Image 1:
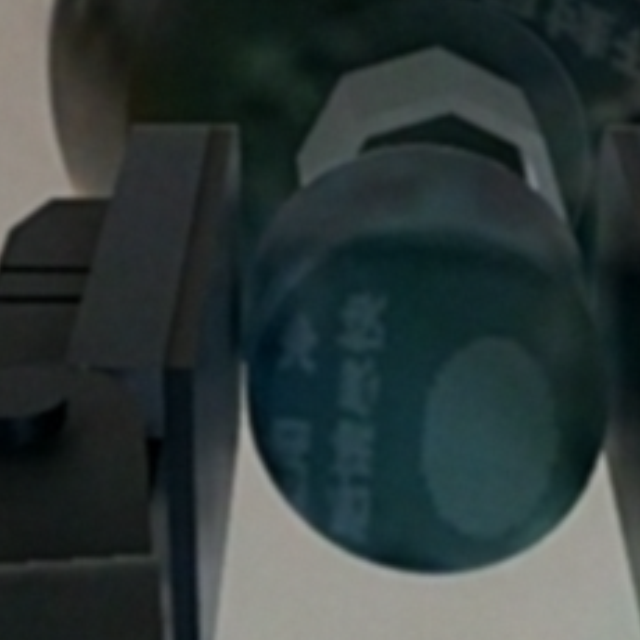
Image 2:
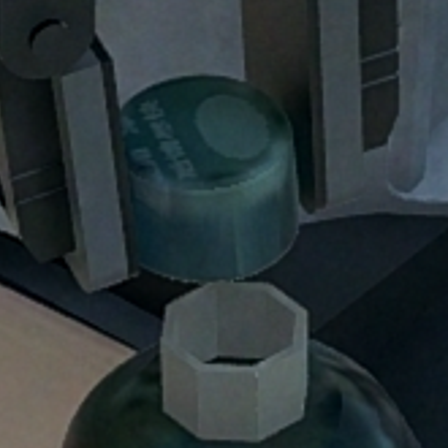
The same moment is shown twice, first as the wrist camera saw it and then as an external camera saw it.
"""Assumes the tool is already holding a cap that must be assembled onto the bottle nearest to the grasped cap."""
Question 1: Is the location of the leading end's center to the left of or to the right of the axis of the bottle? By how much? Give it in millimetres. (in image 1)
left, 3 mm

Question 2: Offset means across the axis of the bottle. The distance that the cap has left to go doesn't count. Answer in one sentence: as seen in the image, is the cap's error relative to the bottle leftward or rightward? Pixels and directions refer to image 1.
Its error is leftward.

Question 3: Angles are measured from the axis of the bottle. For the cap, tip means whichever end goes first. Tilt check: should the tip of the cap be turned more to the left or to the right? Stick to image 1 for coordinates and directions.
left

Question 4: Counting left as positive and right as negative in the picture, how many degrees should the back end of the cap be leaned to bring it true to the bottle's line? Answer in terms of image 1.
-3.2°
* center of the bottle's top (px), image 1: [437, 219]
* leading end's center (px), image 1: [418, 312]
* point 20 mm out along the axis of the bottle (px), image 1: [467, 325]
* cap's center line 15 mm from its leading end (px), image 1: [428, 412]
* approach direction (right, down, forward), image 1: [-0.05, -0.25, 0.97]
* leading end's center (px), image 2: [208, 225]
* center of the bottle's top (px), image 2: [233, 326]
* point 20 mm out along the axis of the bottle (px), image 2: [230, 204]
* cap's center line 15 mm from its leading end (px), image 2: [200, 132]
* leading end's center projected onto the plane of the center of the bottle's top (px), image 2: [212, 332]
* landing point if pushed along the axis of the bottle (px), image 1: [396, 220]
